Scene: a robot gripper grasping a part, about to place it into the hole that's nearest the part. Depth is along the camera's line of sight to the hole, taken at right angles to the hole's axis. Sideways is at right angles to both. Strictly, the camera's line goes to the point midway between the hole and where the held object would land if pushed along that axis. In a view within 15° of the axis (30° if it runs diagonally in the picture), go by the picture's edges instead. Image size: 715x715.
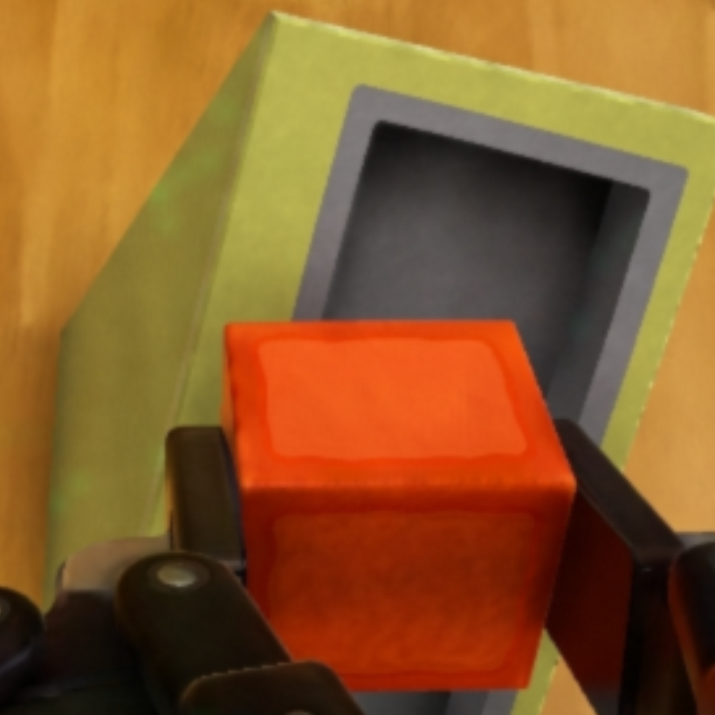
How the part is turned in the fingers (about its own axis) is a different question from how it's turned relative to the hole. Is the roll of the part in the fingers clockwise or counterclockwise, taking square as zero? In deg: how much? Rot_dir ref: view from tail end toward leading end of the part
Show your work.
Across its leading end, its midline runs from (219, 428) to (492, 422)
Square in the fingers, that would run from (219, 426) to (492, 423)
So it's rolled about 1° counterclockwise
So: Counterclockwise, 1 degree
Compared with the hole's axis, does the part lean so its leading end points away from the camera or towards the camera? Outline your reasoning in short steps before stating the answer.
Leading end at (356, 425)
20 mm back along its center line: (382, 540)
If it were straight, that would be at (373, 482)
The difference has a component of 62.5 px away from the camera
At about 7.81 px/mm, that's 62.5 / 7.81 = 8.0 mm
Its tail end leans asin(8.0 / 20) = 24° that way, so its leading end points towards the camera
So: Towards
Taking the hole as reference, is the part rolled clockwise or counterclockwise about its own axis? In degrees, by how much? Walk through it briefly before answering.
Across its leading end, its midline runs from (219, 428) to (492, 422)
Matched to the hole, that would run from (224, 405) to (484, 444)
So it's rolled about 13° counterclockwise
So: Counterclockwise, 13 degrees
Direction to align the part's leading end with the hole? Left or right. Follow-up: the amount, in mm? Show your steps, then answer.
Leading end at (356, 425), hole at (474, 289)
Gap along the axis ≈ 21.7 mm
Pushed straight in, it lands at (341, 375)
Its miss has a component of 156.8 px left
Scale that way ≈ 6.81 px/mm
Offset = 156.8 / 6.81 = 23.0 mm
So: Right, 23.0 mm
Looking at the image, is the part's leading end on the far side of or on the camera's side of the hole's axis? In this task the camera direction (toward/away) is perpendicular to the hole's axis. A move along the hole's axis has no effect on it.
Far side
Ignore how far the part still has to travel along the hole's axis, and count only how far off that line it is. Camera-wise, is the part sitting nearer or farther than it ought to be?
farther
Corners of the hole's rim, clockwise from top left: (374, 118), (656, 185), (568, 452), (301, 388)
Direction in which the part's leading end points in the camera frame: [-0.02, -0.60, 0.80]
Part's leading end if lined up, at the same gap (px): (505, 329)
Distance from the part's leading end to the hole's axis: 23.3 mm
